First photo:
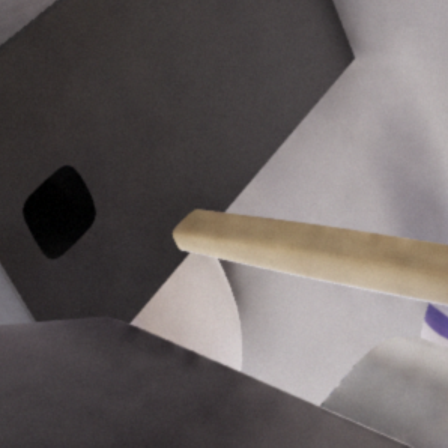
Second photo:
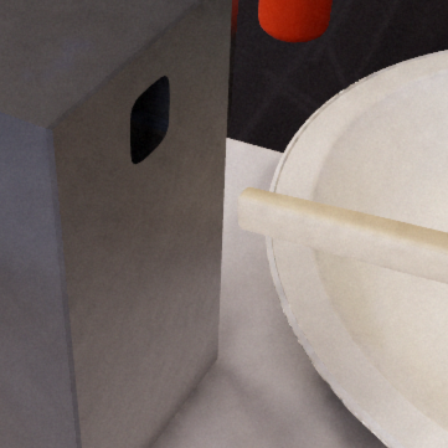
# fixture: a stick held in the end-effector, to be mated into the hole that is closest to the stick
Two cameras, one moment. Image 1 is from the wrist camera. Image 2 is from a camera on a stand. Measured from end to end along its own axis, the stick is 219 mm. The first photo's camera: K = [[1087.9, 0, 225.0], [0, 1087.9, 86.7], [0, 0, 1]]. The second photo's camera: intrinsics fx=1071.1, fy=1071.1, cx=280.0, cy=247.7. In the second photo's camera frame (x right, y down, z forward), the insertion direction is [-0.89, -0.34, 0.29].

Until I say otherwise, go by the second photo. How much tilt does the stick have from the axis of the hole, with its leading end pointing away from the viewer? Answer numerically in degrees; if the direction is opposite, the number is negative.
+2
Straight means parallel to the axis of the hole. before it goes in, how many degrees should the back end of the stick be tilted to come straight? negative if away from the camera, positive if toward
-2°
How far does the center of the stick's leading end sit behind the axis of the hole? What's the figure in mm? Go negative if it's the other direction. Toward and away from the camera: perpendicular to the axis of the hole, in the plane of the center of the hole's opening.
-1
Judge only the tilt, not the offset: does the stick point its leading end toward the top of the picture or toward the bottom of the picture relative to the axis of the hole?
Down
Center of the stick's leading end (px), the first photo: [187, 229]
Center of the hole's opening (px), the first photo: [60, 212]
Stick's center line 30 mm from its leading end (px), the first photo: [379, 262]
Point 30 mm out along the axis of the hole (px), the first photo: [239, 230]
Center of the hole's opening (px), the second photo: [150, 120]
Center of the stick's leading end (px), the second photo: [242, 207]
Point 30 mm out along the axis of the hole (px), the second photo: [361, 194]
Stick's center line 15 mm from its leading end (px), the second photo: [354, 235]
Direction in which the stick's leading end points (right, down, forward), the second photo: [-0.91, -0.24, 0.33]
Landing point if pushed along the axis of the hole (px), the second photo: [131, 165]
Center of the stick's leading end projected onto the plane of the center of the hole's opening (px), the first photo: [97, 219]
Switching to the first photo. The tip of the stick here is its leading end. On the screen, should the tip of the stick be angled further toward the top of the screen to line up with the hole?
No
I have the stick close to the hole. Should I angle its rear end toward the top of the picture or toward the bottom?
Top
